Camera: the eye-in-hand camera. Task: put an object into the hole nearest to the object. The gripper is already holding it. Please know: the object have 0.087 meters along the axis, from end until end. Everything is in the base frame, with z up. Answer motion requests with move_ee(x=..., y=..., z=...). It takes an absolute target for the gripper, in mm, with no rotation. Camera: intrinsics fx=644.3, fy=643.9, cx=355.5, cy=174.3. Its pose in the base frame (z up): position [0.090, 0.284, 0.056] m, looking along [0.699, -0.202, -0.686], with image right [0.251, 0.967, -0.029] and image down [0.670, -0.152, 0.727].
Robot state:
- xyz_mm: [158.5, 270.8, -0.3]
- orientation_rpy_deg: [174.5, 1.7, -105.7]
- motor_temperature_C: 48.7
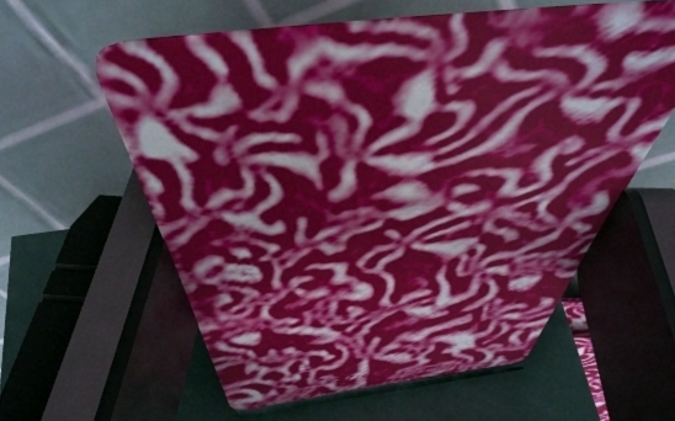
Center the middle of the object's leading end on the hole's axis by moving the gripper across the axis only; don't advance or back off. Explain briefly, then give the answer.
Now at [158.5, 270.8, -0.3]
Move by [0.1, 0.4, -0.1]
x: 158.5 + 0.1 = 158.6
y: 270.8 + 0.4 = 271.2
z: -0.3 - 0.1 = -0.4
Answer: move_ee(x=158.6, y=271.2, z=-0.4)
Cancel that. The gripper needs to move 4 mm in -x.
move_ee(x=154.5, y=270.8, z=-0.3)
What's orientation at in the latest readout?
[174.5, 1.7, -105.7]
